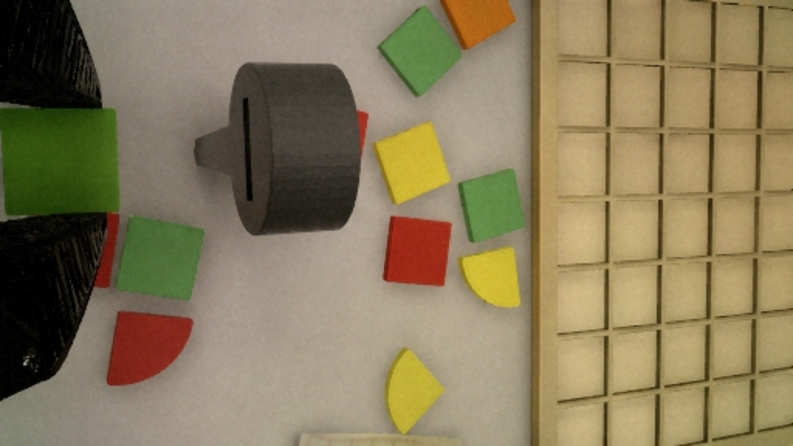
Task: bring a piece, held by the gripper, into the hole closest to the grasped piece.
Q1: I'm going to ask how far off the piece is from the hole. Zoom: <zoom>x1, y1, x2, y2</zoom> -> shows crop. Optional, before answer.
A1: <zoom>0, 0, 400, 400</zoom>
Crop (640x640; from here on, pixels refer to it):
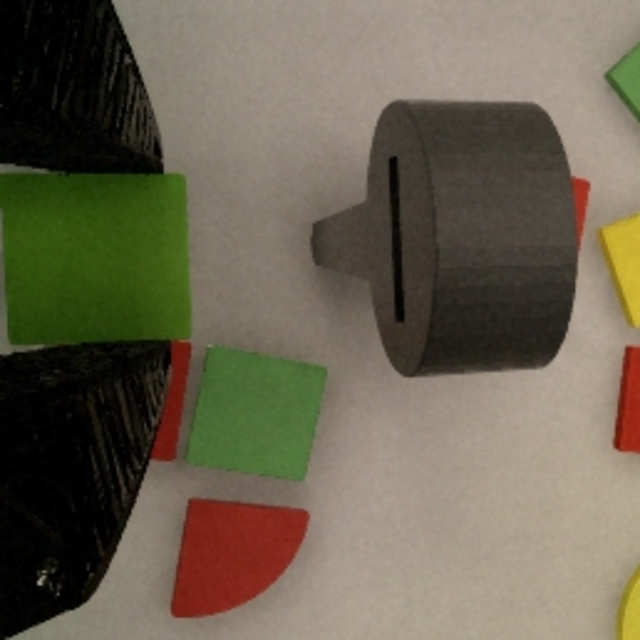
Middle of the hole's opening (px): [396, 240]
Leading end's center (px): [189, 257]
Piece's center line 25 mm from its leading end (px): [8, 259]
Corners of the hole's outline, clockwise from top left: [388, 158], [397, 156], [404, 323], [395, 321]
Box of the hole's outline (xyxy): [388, 156, 404, 323]
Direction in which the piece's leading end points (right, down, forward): [0.95, -0.04, 0.29]
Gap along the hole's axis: 32.4 mm
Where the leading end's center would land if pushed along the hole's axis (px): [399, 250]
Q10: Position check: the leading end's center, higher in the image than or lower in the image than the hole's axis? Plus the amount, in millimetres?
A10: Lower, 1.7 mm
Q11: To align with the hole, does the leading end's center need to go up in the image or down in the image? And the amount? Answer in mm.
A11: Up, 1.7 mm
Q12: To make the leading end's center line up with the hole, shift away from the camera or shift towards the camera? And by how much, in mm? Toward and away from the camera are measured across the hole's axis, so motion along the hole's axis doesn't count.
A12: Away, 1.5 mm
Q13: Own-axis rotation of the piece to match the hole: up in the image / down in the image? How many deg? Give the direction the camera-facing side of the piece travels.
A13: Up, 1 deg
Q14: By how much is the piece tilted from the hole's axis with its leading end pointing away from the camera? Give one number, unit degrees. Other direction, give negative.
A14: -7
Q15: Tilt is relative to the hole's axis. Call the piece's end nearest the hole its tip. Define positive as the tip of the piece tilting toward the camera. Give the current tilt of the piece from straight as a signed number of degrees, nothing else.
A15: 7
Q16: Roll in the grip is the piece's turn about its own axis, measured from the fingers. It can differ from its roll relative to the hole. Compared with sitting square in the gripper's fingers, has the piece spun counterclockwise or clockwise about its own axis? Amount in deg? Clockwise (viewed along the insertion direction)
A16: Clockwise, 1 deg
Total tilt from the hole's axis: 7 deg
